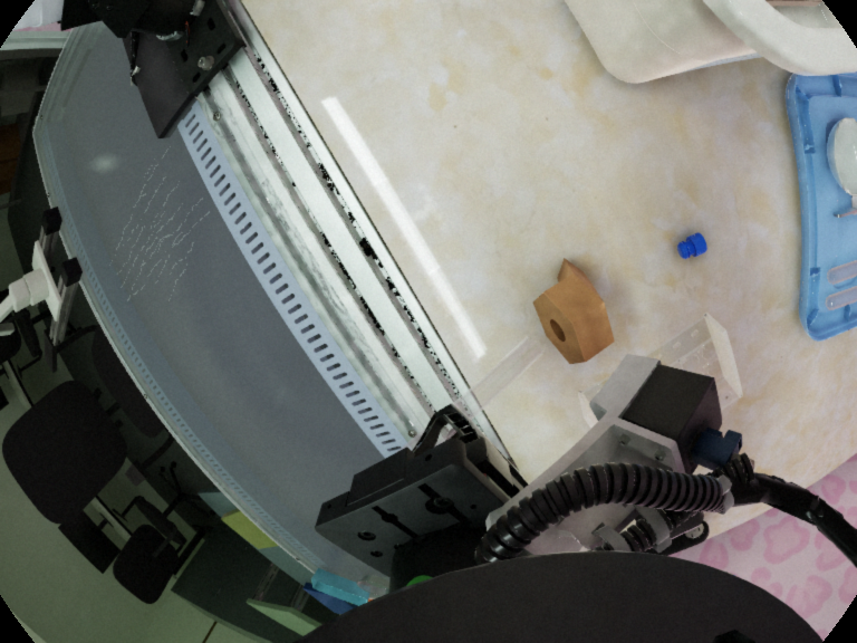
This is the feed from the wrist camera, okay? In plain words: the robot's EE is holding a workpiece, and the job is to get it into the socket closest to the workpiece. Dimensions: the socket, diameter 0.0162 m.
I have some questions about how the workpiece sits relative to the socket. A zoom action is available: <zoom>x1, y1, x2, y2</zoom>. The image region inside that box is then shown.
<zoom>440, 240, 610, 410</zoom>
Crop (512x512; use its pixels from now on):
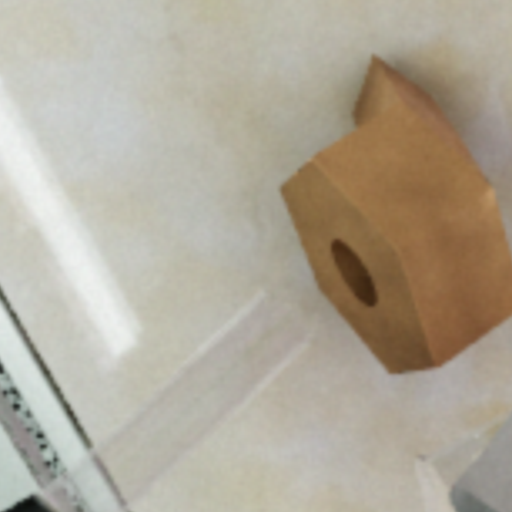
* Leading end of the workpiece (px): [285, 316]
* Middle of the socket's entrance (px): [354, 273]
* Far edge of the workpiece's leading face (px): [277, 322]
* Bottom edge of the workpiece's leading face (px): [309, 343]
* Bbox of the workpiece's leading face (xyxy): [260, 289, 311, 344]
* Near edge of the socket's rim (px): [364, 266]
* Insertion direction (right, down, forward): [0.86, -0.50, 0.03]
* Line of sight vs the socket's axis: 71°
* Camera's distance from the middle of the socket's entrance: 22.4 cm
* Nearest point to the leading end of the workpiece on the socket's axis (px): [289, 315]
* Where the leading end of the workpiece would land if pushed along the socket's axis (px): [349, 275]

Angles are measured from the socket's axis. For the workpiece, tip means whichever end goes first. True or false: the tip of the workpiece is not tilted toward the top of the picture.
False

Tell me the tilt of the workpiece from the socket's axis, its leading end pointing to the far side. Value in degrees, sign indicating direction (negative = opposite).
1

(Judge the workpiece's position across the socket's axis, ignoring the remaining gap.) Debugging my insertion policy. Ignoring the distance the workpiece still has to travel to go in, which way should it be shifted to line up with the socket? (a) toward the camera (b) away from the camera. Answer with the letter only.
a
